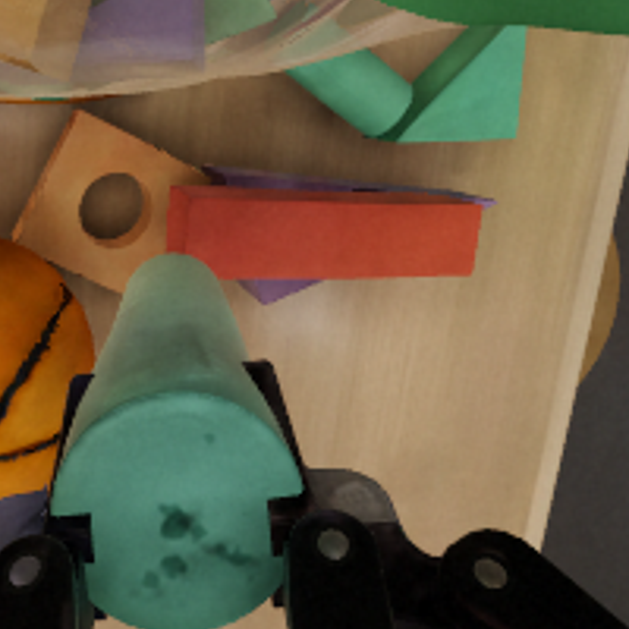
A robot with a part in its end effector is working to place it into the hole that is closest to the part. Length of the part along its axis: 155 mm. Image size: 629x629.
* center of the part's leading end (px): (173, 301)
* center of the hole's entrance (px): (117, 211)
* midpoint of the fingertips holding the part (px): (174, 401)
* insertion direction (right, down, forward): [-0.27, -0.19, 0.94]
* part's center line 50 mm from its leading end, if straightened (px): (216, 353)
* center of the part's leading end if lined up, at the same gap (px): (164, 259)
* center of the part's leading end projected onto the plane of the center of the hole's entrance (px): (124, 243)

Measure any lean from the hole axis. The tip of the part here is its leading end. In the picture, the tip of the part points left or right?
right

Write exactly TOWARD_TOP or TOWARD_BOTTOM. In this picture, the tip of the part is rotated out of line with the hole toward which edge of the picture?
TOWARD_BOTTOM

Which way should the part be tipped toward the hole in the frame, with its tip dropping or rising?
rising

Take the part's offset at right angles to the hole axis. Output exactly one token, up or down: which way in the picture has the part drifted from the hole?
down
